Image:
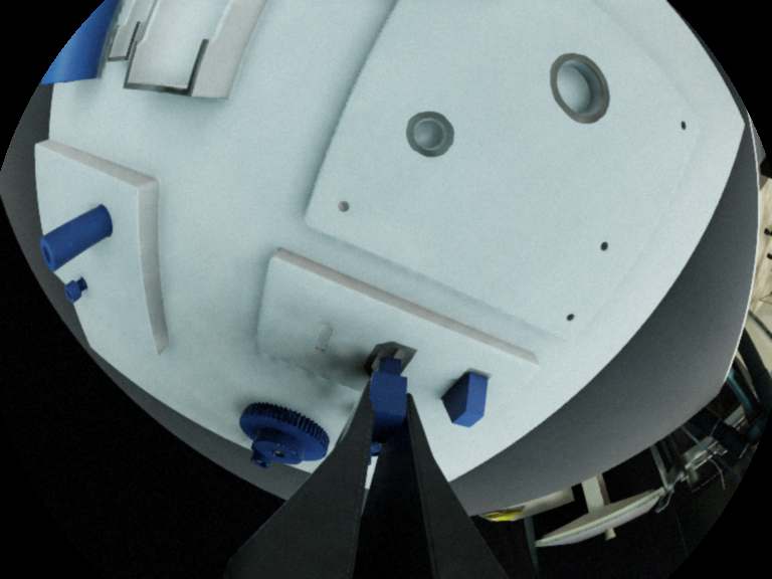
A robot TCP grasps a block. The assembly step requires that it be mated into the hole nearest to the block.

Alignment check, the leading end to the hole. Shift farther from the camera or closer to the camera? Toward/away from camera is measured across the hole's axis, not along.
Closer
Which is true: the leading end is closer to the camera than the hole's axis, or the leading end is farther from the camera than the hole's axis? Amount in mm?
1.9 mm farther
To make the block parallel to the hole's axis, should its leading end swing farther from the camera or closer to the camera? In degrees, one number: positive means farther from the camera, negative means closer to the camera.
-1
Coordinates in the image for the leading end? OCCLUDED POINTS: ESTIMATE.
[386, 371]
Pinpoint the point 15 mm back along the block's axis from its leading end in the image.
[383, 401]
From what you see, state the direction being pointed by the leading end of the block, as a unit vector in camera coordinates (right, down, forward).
[0.09, -0.50, 0.86]
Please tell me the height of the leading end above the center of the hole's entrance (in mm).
2.9
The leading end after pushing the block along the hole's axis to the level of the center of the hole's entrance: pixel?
[387, 366]
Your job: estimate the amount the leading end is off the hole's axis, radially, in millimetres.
2.0
